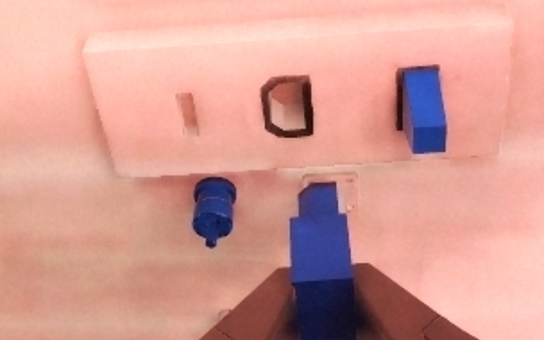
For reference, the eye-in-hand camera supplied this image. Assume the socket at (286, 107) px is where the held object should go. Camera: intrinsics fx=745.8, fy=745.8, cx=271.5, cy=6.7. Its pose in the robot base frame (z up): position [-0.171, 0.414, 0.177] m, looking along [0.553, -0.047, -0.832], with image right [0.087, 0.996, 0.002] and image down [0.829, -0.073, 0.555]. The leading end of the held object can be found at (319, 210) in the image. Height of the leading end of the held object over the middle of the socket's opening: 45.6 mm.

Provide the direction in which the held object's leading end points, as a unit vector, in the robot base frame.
[0.02, 0.00, -1.00]

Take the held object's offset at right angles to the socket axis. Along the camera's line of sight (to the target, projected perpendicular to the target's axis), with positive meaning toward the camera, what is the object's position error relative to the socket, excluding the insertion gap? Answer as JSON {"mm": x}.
{"mm": 9.0}

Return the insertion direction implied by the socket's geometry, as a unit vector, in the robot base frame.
[0.00, 0.00, -1.00]
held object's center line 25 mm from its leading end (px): (325, 305)
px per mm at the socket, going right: 3.5
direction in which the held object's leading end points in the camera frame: [0.00, -0.54, 0.84]
